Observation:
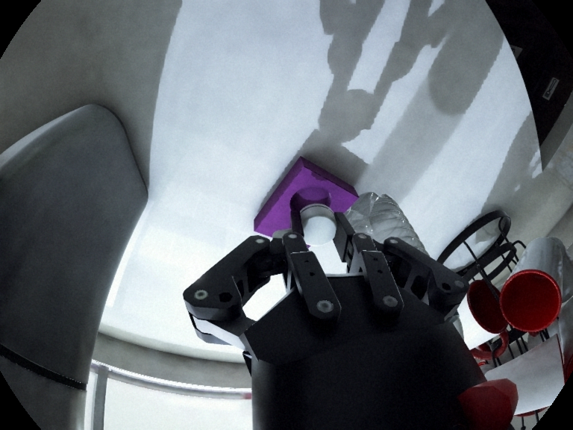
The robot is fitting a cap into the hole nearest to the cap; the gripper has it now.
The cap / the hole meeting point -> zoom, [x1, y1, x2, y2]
[250, 160, 350, 260]
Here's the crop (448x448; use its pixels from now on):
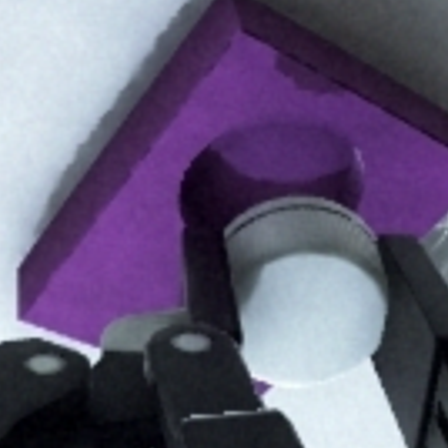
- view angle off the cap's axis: 35°
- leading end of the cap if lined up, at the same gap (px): (295, 272)
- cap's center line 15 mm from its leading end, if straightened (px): (312, 334)
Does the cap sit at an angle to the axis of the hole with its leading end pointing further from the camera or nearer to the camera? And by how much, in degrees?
further, 11°
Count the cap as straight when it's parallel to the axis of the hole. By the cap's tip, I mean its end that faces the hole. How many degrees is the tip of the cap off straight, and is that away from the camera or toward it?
11°, away from the camera
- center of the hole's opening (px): (273, 193)
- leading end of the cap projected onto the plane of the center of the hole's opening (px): (272, 191)
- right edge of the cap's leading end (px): (379, 249)
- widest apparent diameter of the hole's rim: 189 px
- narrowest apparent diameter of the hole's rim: 143 px
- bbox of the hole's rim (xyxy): [178, 115, 364, 262]
